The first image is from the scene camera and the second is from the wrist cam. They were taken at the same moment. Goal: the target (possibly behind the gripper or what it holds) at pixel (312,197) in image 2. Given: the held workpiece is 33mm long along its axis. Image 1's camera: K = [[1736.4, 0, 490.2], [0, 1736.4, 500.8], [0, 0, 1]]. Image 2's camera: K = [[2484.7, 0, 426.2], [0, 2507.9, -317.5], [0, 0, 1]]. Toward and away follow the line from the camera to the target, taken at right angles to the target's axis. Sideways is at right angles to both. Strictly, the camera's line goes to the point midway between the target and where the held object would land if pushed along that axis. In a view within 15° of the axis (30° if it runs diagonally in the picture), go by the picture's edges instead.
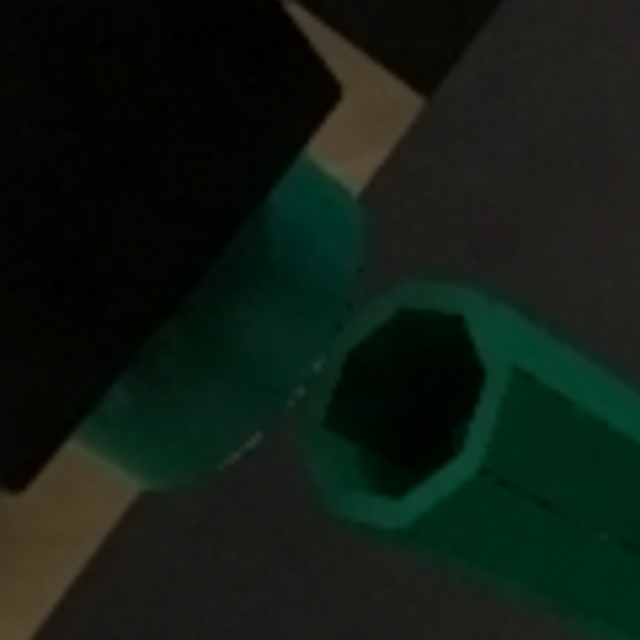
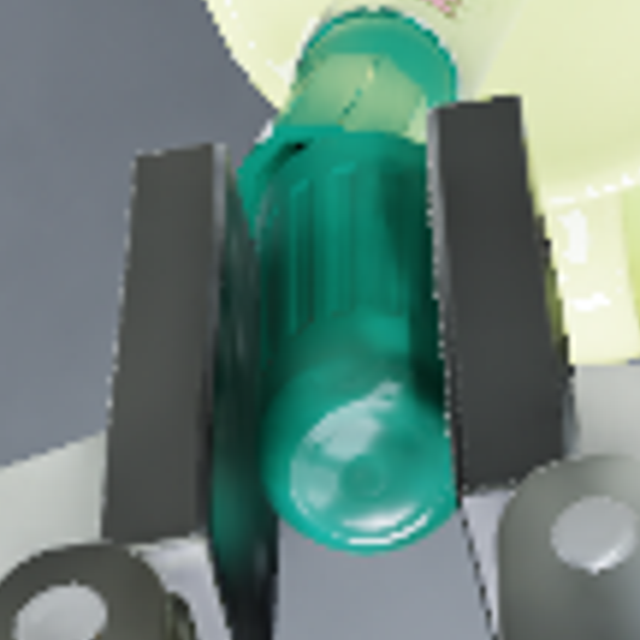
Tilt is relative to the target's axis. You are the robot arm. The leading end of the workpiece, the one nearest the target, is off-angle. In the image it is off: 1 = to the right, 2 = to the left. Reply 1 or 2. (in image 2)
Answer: 2

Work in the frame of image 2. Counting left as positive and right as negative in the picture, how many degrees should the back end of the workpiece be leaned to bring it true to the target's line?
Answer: 13°

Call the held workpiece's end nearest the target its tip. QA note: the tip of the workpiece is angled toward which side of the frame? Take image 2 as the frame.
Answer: Left

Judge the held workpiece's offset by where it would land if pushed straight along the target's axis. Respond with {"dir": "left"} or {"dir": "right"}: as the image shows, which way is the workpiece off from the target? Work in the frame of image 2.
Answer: {"dir": "right"}

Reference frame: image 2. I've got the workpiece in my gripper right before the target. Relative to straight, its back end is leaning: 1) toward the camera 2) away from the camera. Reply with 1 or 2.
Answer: 2
